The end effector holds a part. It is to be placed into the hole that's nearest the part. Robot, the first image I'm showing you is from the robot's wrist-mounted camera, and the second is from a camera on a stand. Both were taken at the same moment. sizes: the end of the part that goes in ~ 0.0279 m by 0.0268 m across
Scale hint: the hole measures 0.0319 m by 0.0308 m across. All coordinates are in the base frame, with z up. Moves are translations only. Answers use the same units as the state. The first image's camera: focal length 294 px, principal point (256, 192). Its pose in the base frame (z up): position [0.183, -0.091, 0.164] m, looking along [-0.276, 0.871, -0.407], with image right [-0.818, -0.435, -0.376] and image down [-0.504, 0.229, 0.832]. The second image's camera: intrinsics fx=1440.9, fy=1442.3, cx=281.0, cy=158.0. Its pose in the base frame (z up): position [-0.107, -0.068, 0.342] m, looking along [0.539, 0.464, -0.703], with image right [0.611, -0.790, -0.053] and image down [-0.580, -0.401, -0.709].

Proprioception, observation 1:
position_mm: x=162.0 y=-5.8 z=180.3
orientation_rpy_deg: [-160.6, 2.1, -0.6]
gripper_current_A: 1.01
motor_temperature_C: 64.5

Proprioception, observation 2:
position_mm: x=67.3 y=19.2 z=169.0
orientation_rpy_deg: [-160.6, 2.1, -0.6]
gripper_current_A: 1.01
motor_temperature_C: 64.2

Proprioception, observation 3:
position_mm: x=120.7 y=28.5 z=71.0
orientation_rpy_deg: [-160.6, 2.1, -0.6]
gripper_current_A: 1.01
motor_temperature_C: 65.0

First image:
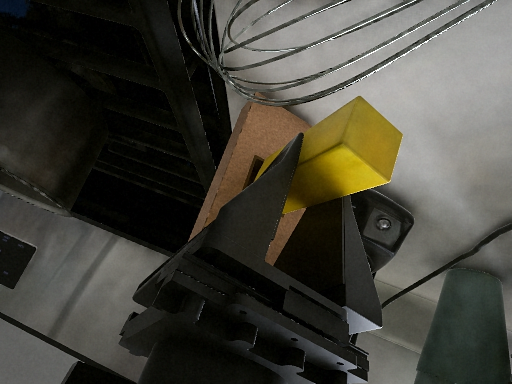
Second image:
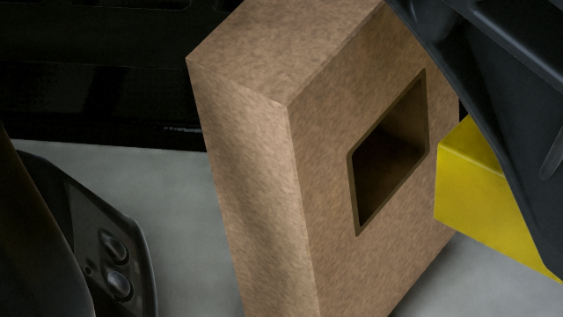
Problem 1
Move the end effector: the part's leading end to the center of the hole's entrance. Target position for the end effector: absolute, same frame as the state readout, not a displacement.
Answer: x=116.7 y=48.8 z=62.4
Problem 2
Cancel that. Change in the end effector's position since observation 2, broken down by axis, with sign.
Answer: x=53.4 y=9.3 z=-98.0
